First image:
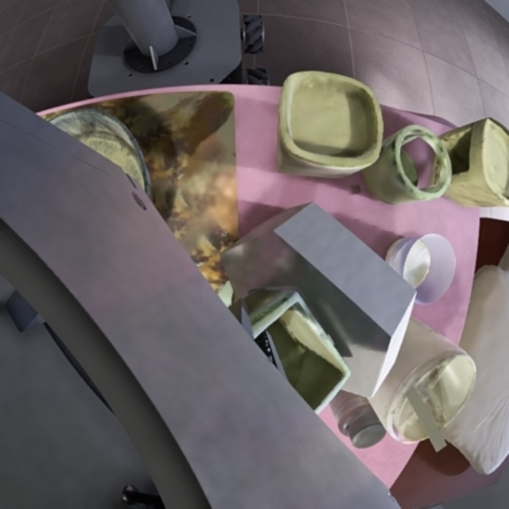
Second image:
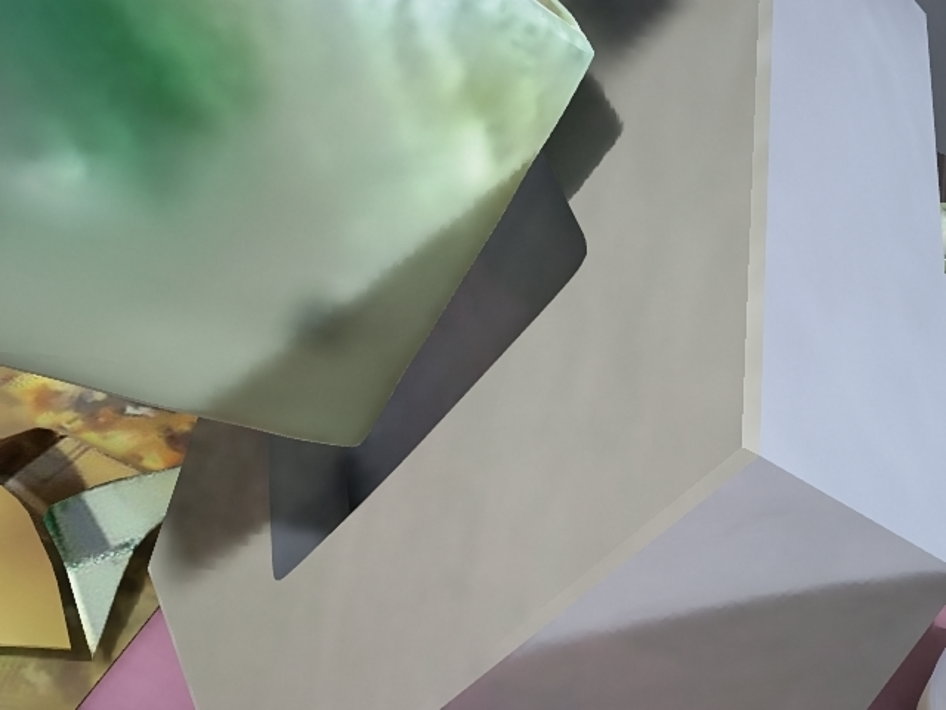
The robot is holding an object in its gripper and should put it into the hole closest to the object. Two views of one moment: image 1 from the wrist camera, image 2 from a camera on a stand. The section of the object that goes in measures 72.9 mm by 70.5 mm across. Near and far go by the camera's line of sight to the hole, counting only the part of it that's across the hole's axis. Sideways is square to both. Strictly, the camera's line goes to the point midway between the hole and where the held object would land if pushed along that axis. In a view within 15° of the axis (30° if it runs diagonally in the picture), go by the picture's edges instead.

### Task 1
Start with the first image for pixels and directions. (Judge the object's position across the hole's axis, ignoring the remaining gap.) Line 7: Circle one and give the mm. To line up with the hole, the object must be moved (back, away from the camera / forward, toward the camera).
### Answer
Back, away from the camera, 20.8 mm
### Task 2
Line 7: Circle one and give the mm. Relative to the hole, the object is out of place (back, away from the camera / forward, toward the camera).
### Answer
Forward, toward the camera, 20.8 mm
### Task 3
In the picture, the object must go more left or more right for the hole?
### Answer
More left
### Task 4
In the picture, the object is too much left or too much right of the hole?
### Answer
Too much right
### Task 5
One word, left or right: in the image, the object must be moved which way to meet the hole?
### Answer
left
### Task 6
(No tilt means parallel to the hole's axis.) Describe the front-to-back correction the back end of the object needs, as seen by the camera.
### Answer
Leaning toward the camera
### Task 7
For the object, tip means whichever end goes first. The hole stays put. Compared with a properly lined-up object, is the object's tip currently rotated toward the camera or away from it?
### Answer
The tip is rotated 8° toward the camera.
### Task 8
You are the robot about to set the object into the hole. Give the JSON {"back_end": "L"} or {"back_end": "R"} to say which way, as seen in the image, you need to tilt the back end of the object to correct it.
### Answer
{"back_end": "R"}
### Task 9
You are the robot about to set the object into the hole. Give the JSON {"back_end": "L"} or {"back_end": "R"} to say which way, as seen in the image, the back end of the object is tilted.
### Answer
{"back_end": "L"}
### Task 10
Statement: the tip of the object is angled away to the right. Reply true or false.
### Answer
true
